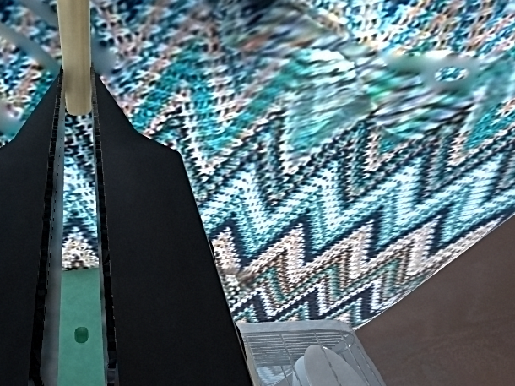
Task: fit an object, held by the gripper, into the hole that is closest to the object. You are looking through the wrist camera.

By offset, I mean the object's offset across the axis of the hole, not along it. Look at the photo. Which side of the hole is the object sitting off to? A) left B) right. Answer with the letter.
B

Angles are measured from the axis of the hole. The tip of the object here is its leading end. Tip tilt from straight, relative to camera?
7.2° away from the camera.

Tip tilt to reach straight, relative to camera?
7.2° toward the camera.

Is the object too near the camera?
Yes

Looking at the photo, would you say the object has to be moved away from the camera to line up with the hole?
Yes

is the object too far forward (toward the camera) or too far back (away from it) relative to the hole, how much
too far forward, 6.6 mm
